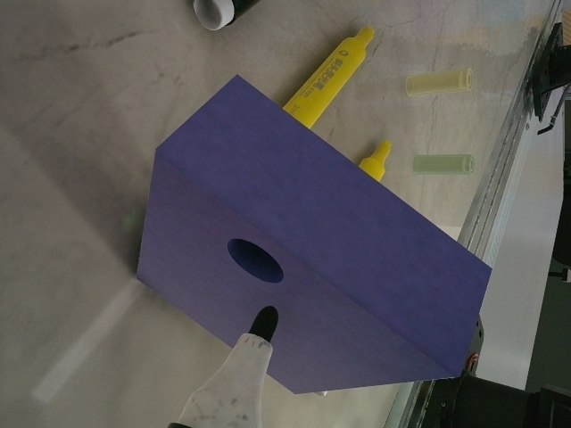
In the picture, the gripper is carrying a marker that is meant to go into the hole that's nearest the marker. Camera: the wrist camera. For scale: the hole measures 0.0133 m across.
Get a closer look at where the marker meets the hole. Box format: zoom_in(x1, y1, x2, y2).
zoom_in(170, 178, 420, 428)
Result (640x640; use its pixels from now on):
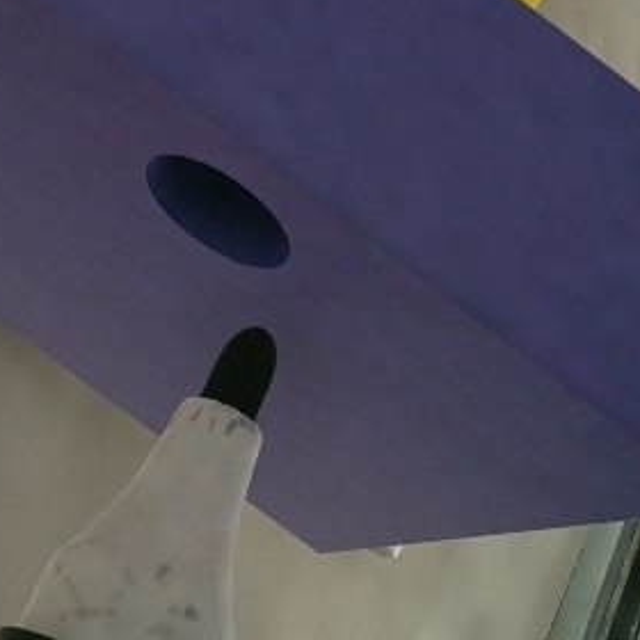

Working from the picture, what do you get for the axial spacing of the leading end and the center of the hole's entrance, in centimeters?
0.46

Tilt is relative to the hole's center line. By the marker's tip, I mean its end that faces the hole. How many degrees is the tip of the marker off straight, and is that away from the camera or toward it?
4.2°, away from the camera

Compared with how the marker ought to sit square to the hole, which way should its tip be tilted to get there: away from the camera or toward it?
Toward it

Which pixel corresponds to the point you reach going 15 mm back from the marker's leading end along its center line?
(180, 514)

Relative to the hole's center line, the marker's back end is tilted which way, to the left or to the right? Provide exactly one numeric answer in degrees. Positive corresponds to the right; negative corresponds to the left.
+7.4

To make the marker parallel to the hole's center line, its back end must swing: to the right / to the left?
Left

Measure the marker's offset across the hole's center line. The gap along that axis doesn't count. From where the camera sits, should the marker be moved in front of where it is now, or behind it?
in front

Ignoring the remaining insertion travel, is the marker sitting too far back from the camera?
Yes.

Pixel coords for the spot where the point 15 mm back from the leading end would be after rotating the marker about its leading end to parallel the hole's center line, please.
(154, 502)

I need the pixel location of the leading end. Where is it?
(262, 329)

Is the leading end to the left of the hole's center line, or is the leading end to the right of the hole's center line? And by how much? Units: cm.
0.80 cm right

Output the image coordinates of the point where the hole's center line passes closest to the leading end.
(183, 259)

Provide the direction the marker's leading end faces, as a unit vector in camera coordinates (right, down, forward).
[0.36, -0.72, 0.59]

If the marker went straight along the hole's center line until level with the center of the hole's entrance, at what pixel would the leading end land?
(292, 282)

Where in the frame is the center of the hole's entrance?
(216, 213)
